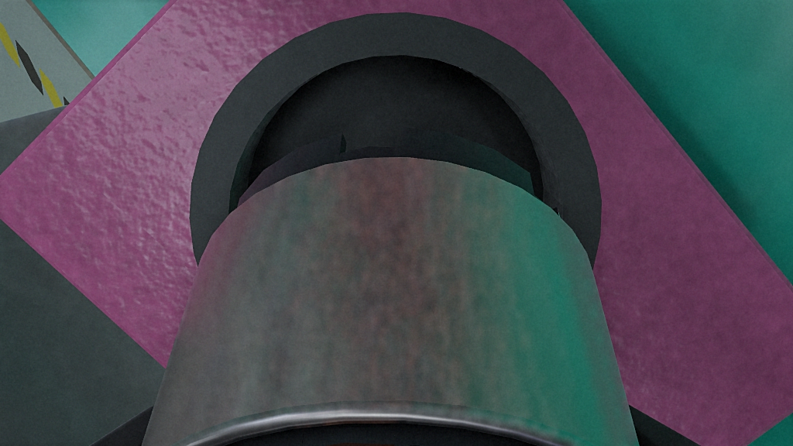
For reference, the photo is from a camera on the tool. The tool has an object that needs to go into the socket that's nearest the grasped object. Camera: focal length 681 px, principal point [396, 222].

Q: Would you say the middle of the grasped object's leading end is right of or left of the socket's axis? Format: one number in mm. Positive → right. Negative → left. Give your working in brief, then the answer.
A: Leading end at [396, 265], socket at [396, 227]
Gap along the axis ≈ 17.0 mm
Pushed straight in, it lands at [395, 228]
Its miss has a component of 0.6 px left
Scale that way ≈ 6.87 px/mm
Offset = 0.6 / 6.87 = 0.1 mm
Final answer: -0.1

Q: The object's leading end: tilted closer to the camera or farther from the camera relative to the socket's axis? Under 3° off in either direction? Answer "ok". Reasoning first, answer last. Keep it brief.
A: If it were straight, the object would be seen about 18° from end-on
It's seen about 46° from end-on
Its rear end leans 46 - 18 = 28° farther from the camera, so its leading end points closer to the camera
Final answer: Closer

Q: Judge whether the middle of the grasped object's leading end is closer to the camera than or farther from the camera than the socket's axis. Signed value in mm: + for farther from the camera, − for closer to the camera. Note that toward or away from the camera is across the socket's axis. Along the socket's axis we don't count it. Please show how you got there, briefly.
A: Leading end at [396, 265], socket at [396, 227]
Gap along the axis ≈ 17.0 mm
Pushed straight in, it lands at [395, 228]
Its miss has a component of 1.7 px farther from the camera
Scale that way ≈ 6.63 px/mm
Offset = 1.7 / 6.63 = 0.3 mm
Final answer: +0.3
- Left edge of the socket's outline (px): [228, 231]
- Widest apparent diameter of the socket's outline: 334 px
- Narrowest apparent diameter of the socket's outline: 321 px
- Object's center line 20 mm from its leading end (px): [393, 411]
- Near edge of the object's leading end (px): [389, 126]
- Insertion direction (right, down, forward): [-0.01, -0.26, 0.97]
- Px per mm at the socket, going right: 6.9
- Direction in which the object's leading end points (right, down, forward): [0.02, -0.68, 0.73]
